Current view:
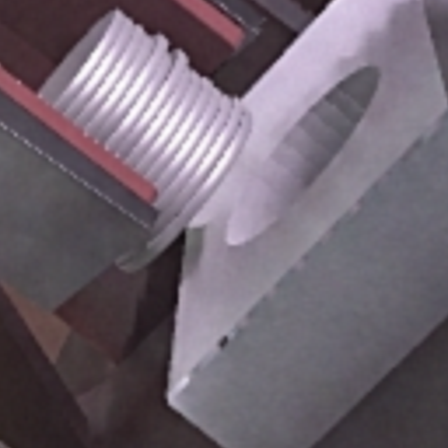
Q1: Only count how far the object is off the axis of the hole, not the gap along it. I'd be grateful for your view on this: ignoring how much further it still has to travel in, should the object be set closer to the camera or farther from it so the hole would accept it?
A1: closer

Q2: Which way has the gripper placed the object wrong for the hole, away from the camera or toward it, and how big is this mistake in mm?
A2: Away from the camera, 3.0 mm.

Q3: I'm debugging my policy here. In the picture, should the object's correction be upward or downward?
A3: Upward

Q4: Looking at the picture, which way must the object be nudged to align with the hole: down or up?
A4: Up
